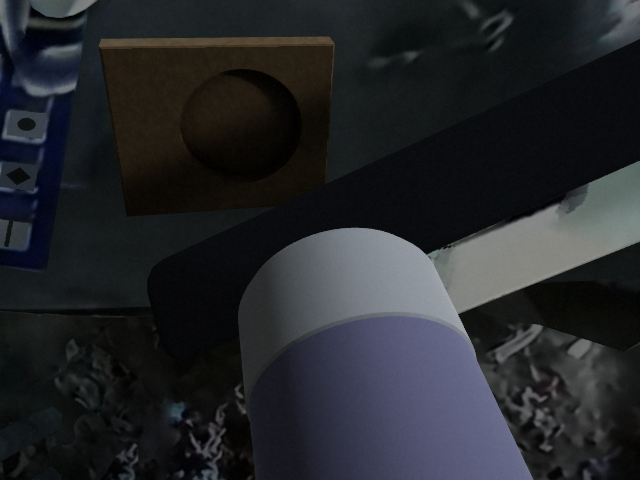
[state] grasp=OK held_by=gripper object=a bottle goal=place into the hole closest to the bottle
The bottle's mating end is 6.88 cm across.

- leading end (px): (337, 297)
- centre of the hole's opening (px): (242, 129)
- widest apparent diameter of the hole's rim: 122 px
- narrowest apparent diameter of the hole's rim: 113 px
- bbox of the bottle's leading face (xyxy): [243, 224, 426, 355]
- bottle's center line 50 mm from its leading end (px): (372, 425)
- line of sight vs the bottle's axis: 48 degrees
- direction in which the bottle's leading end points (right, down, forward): [-0.18, -0.65, 0.74]
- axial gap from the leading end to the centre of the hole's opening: 165 mm
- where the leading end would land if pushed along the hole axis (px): (269, 112)

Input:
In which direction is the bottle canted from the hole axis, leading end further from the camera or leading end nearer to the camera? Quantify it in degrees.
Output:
nearer, 5 degrees

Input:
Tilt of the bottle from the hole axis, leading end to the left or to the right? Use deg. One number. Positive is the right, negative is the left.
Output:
3

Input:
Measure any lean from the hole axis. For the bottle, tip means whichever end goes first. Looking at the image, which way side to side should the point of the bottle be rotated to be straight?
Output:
Left

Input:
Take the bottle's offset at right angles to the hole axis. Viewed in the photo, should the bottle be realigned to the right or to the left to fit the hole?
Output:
Left

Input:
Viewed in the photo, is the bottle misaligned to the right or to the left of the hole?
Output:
Right

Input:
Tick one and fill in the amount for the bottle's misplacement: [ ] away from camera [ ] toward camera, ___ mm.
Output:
Toward camera, 5 mm
